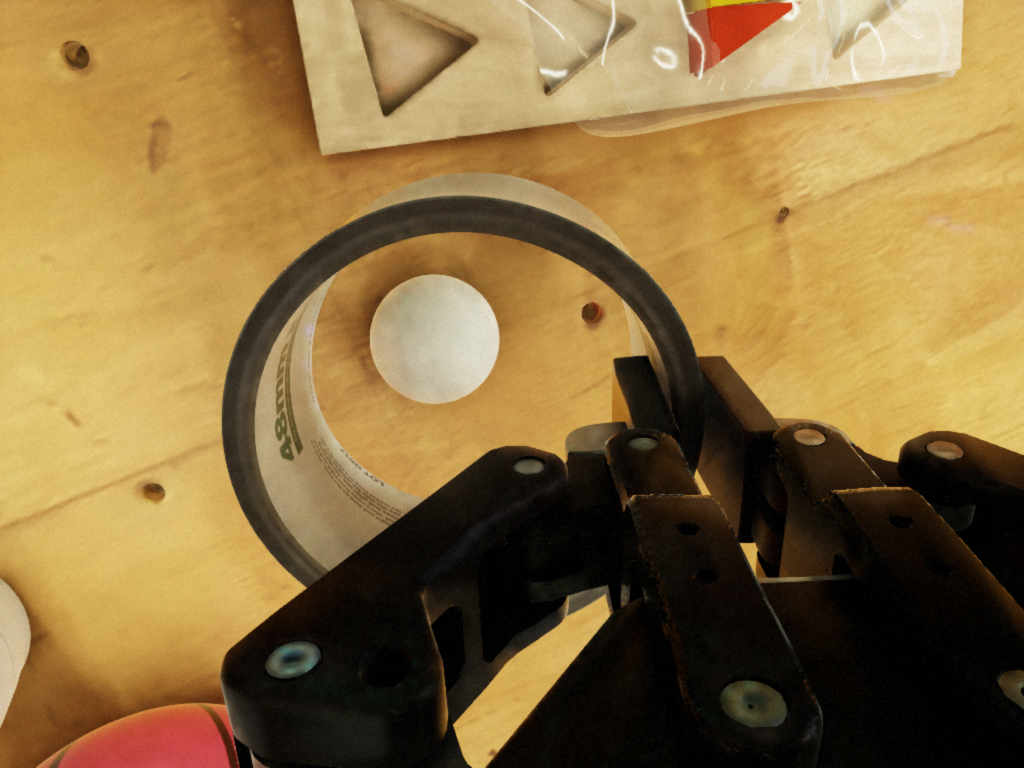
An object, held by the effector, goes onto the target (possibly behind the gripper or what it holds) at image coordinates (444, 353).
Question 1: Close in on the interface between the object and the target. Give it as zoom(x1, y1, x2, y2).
zoom(270, 50, 780, 560)
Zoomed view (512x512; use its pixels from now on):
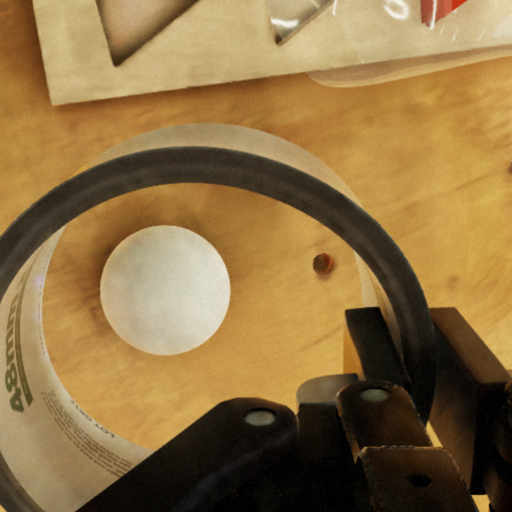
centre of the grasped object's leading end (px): (199, 310)
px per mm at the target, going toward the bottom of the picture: 3.4
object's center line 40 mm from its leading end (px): (190, 370)
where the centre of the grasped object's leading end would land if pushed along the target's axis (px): (177, 281)

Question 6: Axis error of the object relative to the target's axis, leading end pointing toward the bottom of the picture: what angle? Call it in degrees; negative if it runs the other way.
-3
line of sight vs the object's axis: 17°
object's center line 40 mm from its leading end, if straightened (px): (235, 357)

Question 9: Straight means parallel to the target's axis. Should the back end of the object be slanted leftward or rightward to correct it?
It should be slanted rightward.
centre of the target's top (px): (174, 304)
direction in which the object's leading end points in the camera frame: [-0.01, -0.32, 0.95]

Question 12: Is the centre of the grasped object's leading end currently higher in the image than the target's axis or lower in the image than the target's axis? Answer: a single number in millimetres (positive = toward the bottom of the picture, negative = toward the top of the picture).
-6.7

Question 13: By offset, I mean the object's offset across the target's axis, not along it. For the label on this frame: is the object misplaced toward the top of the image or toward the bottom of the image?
Top
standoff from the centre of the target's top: 35.3 mm
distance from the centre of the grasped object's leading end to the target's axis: 6.8 mm
